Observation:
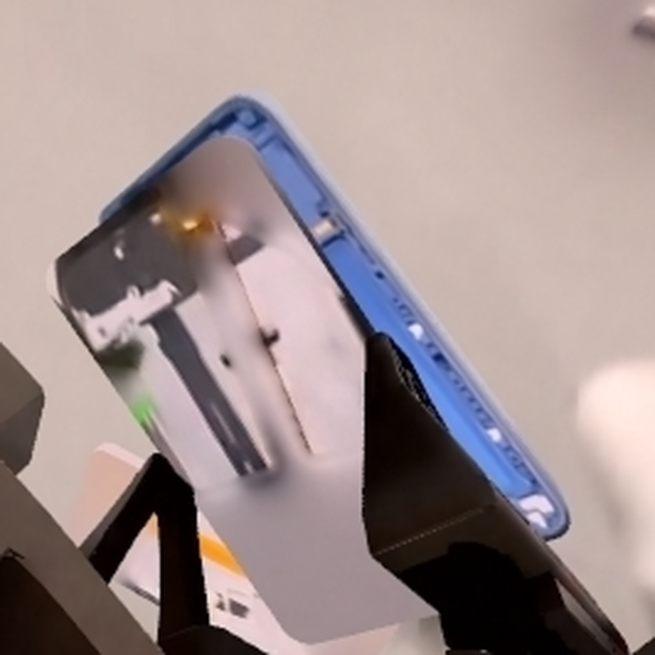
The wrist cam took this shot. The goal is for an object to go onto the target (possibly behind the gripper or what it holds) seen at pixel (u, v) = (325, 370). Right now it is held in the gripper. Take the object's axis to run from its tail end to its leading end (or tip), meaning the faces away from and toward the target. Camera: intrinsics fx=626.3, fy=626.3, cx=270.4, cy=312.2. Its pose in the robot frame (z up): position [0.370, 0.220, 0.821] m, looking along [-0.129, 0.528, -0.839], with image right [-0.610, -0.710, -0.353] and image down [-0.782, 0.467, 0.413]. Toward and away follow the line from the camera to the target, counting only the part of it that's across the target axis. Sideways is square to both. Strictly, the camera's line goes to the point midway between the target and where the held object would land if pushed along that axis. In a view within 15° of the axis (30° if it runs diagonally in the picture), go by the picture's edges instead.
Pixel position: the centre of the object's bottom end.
(280, 419)

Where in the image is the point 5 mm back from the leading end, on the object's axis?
(276, 427)

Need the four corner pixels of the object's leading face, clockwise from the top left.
(37, 273), (238, 121), (530, 566), (311, 644)

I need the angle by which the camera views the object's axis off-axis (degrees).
31

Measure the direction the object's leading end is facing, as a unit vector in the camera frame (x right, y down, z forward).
[0.22, -0.31, 0.92]

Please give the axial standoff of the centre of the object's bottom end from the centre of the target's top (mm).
35.0

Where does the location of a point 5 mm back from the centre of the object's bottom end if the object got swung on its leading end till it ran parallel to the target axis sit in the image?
(274, 429)

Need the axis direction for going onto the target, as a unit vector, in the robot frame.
[0.00, 0.00, -1.00]

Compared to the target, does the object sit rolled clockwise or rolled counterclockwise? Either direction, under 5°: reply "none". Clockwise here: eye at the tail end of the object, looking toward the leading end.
none

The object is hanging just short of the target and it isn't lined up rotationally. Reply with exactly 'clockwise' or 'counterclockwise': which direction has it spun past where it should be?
clockwise

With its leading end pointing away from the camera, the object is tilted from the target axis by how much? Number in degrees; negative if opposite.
10

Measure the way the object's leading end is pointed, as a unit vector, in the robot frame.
[-0.01, 0.18, -0.98]

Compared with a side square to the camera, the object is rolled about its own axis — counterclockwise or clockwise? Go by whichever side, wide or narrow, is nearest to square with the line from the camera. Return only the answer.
clockwise

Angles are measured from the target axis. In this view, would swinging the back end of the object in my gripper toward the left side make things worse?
No

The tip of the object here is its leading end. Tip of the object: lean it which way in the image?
Right

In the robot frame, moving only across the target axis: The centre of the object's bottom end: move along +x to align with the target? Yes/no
no

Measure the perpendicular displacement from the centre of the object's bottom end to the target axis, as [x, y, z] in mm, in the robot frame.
[-4.3, -0.5, 0.0]
